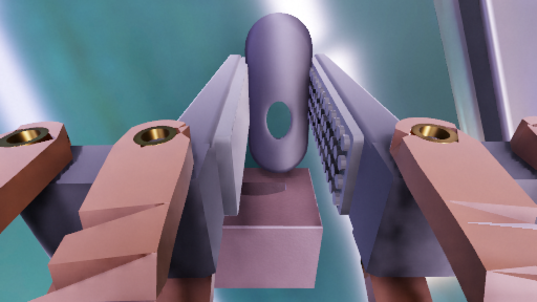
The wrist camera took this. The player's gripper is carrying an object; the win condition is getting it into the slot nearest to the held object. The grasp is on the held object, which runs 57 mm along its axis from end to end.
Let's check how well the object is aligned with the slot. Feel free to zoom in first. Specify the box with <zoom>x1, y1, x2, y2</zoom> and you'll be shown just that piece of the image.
<zoom>190, 0, 440, 250</zoom>
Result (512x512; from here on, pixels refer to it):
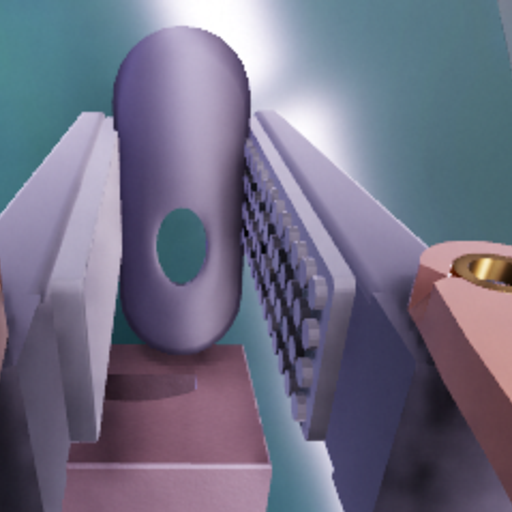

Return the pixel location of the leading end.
[180, 350]

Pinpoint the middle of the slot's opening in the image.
[133, 387]

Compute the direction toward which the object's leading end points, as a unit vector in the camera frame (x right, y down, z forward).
[0.01, 0.94, 0.34]

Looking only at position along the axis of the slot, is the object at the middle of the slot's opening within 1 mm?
no

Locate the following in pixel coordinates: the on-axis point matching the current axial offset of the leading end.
[132, 364]

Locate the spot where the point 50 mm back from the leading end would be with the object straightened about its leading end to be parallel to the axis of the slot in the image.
[189, 75]

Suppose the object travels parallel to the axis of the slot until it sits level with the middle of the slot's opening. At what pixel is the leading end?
[179, 373]

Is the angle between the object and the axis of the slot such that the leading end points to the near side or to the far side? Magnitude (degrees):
near side, 11 deg

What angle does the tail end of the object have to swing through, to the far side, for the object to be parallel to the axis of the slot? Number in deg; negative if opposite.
-11

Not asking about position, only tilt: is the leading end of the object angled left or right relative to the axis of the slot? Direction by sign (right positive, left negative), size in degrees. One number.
+1

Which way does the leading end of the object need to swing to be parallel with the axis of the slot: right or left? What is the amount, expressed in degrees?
left, 1 deg

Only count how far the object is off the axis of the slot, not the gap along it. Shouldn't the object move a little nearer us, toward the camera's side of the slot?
Yes

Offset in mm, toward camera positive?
-4.5 mm

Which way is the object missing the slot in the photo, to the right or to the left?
It's missing it to the right.

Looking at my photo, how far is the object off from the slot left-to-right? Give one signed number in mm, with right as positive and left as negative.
+9.2 mm
